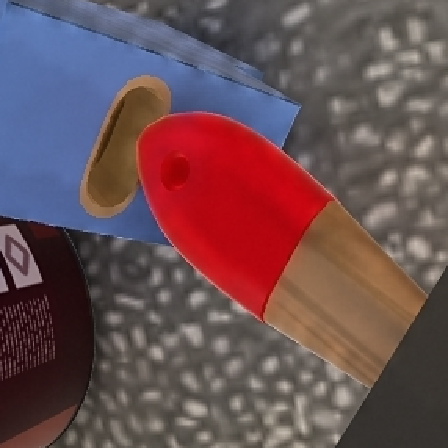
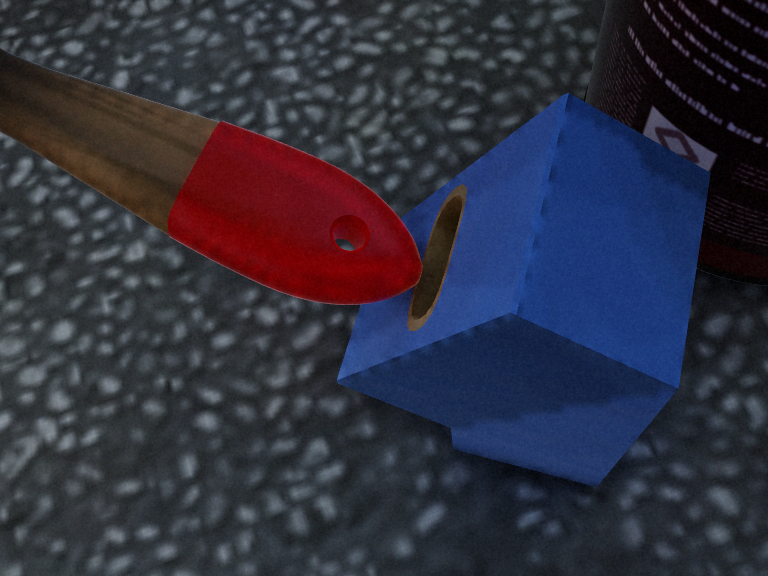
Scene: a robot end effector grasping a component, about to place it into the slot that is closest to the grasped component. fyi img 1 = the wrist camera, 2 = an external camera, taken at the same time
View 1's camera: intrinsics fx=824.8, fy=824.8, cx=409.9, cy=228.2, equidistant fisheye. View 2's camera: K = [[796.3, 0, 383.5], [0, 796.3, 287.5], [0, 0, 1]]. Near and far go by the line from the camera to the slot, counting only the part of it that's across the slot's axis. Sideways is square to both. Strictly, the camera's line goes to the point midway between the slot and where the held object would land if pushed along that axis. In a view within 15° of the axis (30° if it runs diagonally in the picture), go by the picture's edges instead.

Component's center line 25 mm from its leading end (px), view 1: (221, 196)
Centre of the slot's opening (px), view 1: (125, 148)
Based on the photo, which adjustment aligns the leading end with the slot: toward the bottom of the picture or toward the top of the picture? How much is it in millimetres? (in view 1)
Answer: 5 mm down
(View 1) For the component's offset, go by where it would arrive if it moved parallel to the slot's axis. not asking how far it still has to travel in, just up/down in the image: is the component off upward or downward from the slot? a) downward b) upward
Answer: b
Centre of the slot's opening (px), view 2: (436, 256)
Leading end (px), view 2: (420, 278)
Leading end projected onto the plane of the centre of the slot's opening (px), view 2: (423, 279)
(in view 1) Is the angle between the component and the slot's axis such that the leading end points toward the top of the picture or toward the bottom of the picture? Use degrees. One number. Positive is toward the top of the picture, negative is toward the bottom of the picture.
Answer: 1
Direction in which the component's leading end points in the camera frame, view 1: [-0.73, -0.54, 0.42]
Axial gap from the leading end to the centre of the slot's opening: 1 mm
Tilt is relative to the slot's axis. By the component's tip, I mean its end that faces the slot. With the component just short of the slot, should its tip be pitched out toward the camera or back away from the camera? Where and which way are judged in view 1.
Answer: Back away from the camera
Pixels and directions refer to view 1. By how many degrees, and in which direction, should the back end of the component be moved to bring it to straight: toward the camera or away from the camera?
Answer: 12°, toward the camera
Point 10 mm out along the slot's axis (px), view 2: (392, 235)
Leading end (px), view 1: (148, 134)
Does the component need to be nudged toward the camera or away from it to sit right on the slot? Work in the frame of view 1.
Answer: Toward it
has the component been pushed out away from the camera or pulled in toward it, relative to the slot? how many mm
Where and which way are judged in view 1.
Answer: pushed out away from the camera, 2 mm
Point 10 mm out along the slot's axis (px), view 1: (146, 166)
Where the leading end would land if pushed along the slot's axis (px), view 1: (146, 133)
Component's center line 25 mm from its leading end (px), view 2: (304, 226)
